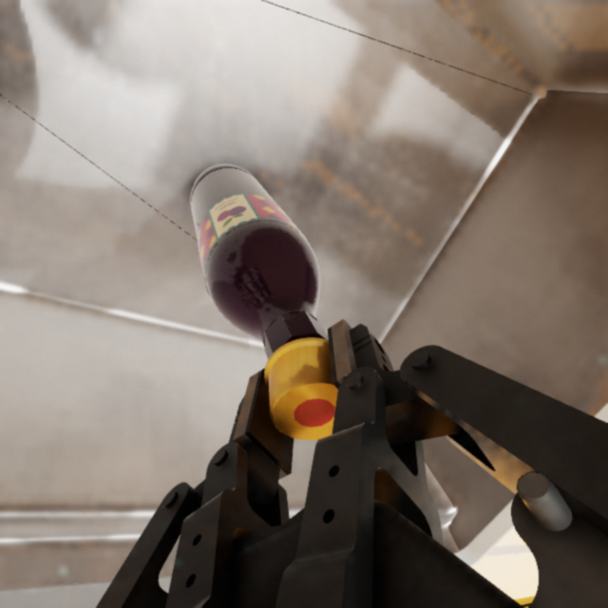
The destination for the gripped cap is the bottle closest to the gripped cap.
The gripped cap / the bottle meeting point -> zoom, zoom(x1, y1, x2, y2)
zoom(230, 310, 360, 440)
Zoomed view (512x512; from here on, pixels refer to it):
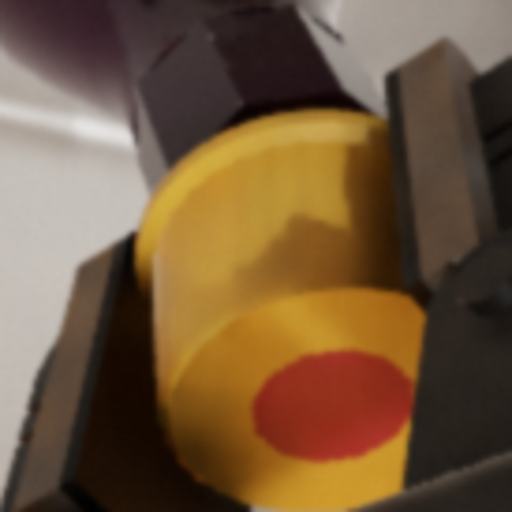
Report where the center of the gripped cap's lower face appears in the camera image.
(307, 244)
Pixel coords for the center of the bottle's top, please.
(289, 196)
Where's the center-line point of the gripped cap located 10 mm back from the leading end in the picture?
(319, 321)
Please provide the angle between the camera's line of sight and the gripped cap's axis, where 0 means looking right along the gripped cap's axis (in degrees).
44
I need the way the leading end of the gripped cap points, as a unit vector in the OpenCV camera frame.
[-0.10, -0.55, 0.83]
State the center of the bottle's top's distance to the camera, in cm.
15.2 cm
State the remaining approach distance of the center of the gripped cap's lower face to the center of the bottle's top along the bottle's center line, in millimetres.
7.1 mm
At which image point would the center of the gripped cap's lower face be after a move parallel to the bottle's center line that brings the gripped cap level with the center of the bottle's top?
(285, 198)
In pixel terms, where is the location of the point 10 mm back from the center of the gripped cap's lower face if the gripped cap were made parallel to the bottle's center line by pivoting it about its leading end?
(341, 316)
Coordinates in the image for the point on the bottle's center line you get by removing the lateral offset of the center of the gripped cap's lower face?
(311, 242)
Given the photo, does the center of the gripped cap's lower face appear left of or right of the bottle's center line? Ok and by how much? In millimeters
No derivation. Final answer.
0.5 mm left
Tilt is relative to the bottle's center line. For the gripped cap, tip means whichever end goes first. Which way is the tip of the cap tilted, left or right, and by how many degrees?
Right, 11 degrees
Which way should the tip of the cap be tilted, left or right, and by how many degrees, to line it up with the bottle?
Left, 11 degrees
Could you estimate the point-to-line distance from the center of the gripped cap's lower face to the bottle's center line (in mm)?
0.5
